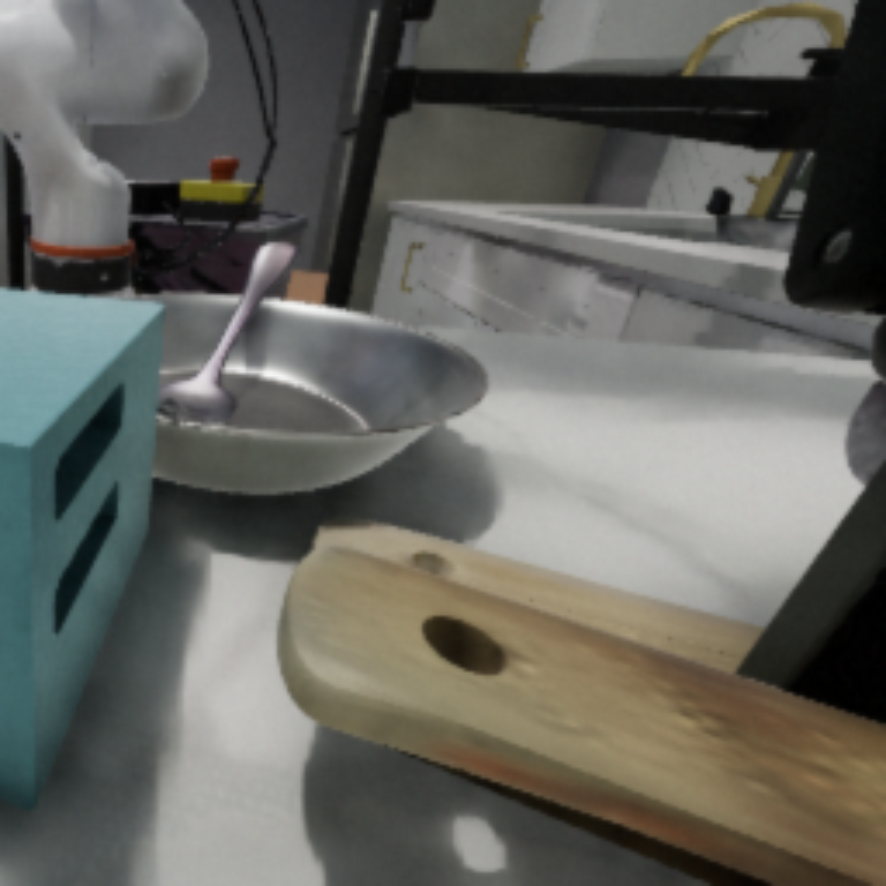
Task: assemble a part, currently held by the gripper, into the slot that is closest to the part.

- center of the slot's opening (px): (91, 547)
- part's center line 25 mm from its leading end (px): (514, 692)
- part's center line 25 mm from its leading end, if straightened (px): (510, 660)
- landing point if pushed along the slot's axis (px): (93, 555)
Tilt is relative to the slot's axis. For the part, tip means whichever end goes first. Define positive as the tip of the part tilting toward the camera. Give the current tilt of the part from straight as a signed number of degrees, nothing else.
-4
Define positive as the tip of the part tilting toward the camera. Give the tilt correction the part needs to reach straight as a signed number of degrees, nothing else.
4
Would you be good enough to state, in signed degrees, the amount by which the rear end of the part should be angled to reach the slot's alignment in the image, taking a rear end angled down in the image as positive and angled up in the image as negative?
-7°
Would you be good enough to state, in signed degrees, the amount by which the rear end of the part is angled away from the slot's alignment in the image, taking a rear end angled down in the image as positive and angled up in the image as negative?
+7°
